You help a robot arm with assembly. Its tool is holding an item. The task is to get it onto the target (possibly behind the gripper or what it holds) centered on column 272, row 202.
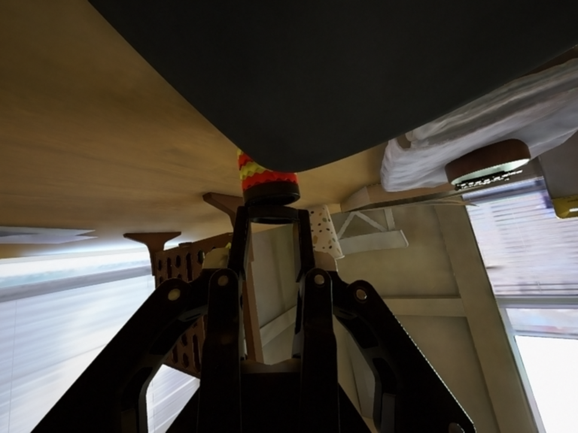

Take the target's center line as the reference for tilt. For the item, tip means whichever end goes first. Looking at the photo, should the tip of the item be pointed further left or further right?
It should be pointed further left.
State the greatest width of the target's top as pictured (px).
57 px
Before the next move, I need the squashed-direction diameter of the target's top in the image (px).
14 px
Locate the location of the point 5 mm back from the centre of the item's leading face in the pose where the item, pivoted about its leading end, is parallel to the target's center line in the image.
[274, 218]
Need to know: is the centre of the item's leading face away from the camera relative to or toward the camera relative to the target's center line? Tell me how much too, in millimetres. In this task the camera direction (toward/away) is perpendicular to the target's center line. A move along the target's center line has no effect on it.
Can't tell exactly from this view: somewhere between 5.0 mm away and 16.0 mm away. I'd look again from closer, or from another side.
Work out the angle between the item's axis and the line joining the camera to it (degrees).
78 deg
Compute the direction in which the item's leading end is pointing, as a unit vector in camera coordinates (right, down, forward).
[0.02, -0.98, 0.17]
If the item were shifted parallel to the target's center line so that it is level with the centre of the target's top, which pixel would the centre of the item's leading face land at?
[272, 205]
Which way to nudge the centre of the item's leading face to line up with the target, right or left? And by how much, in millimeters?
right, 0.6 mm
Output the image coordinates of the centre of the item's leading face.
[273, 210]
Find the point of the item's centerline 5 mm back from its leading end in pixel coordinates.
[272, 218]
